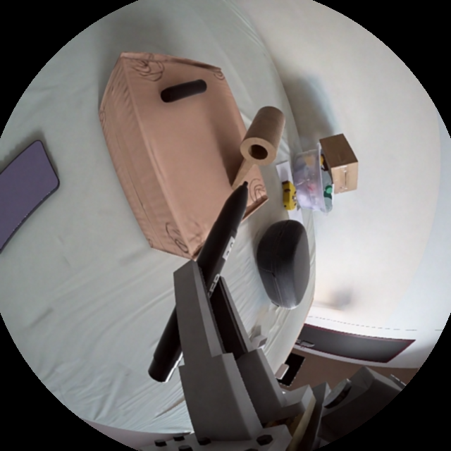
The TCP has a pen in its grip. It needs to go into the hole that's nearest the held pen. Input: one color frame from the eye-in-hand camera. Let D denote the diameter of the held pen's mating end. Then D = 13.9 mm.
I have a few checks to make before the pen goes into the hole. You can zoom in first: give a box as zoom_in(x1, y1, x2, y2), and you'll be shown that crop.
zoom_in(180, 100, 340, 260)
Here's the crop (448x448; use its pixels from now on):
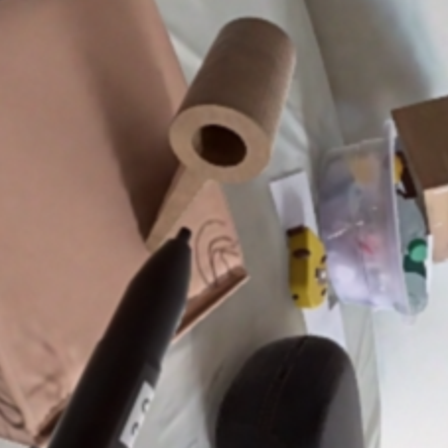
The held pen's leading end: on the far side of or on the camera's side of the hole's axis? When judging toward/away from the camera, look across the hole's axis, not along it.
Far side
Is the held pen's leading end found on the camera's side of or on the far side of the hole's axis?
Far side
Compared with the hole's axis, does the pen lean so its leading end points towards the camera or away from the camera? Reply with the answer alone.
Away
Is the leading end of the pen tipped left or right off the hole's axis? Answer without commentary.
Right
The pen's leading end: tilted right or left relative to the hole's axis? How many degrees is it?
Right, 2°
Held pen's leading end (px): (187, 227)
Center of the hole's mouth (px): (218, 146)
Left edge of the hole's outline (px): (191, 136)
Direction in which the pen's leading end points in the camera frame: [0.38, -0.85, 0.37]
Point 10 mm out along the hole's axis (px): (209, 171)
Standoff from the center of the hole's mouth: 23.1 mm
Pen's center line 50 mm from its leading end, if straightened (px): (113, 416)
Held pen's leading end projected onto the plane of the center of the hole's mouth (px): (211, 165)
